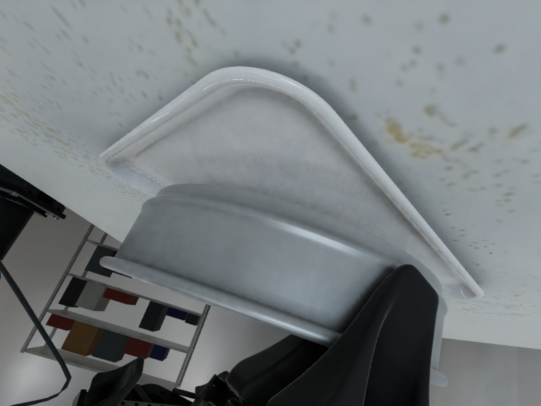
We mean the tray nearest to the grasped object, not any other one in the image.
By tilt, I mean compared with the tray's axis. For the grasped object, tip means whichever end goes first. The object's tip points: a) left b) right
b

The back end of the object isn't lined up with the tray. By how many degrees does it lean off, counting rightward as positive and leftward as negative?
-2°

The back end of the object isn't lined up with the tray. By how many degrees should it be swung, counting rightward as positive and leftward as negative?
+2°

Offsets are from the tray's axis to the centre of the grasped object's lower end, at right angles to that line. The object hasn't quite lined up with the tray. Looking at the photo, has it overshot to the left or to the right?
It has overshot to the left.

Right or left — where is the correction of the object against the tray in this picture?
Right

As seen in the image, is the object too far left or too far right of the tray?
Too far left

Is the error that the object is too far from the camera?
No

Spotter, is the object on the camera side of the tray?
Yes
